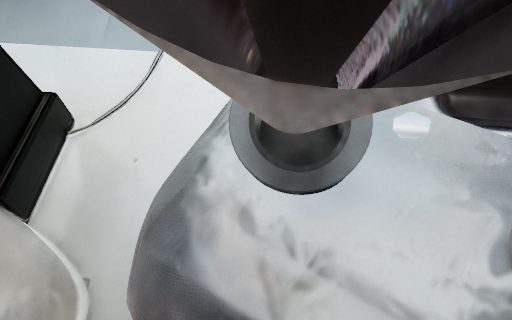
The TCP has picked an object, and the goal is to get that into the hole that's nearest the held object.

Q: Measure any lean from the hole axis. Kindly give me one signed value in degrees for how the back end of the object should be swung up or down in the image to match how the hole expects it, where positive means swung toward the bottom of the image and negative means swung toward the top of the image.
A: -9°
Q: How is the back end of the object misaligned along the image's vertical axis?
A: Tilted down
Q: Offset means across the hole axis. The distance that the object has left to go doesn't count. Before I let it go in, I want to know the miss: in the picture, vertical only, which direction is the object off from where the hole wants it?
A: Up
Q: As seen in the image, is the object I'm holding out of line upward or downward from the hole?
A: upward
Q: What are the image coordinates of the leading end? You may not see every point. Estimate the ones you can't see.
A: (295, 89)
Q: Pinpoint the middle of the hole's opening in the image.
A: (299, 120)
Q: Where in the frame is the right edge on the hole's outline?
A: (345, 119)
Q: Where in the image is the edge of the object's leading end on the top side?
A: (295, 44)
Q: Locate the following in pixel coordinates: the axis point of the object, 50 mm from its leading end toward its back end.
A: (298, 74)
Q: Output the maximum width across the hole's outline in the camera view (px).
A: 91 px
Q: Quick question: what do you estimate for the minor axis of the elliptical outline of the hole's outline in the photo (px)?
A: 89 px
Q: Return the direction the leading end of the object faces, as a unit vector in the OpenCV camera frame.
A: [0.09, -0.07, 0.99]
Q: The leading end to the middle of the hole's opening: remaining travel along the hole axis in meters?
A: Unclear from nearly end-on: probably 0.0000 to 0.0180 m. A look from the side would settle it.
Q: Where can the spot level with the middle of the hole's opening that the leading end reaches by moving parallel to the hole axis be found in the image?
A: (295, 93)
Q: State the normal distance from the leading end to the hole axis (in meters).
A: 0.0176 m
